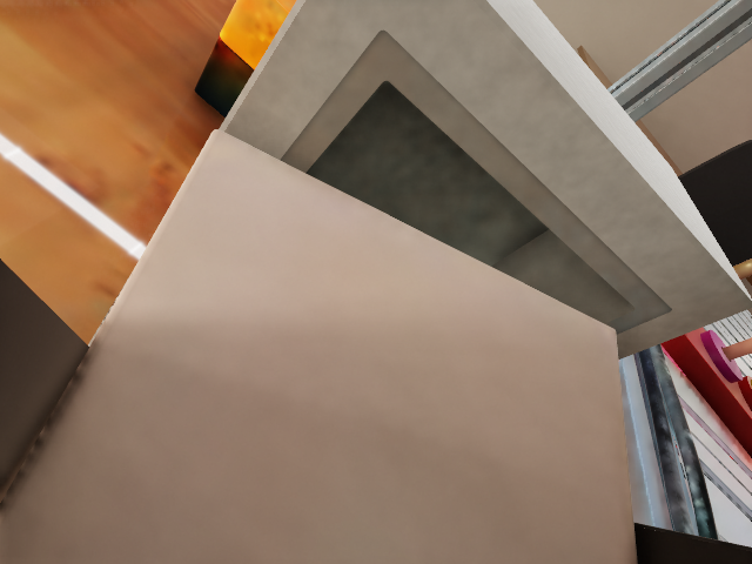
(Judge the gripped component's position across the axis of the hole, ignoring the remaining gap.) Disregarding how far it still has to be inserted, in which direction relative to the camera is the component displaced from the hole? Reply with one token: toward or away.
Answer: toward
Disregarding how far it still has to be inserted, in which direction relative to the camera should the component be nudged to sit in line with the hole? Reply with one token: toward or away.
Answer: away
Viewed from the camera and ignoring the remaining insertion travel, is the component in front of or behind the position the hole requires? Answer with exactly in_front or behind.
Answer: in_front
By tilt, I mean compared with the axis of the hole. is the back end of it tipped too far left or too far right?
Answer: left
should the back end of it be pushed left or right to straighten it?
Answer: right
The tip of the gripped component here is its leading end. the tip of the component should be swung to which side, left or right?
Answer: left
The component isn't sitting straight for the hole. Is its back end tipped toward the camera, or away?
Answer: Away
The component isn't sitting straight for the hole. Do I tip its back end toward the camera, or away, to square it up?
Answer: Toward
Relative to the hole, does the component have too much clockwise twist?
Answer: No.
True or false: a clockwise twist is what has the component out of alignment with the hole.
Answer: False
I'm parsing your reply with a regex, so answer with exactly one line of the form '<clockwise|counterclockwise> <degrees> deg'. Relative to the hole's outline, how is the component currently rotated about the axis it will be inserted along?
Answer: counterclockwise 10 deg
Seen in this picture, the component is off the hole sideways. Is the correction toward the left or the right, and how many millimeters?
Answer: Toward the right, 8.8 mm
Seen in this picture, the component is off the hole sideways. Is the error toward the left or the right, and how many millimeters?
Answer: Toward the left, 8.8 mm
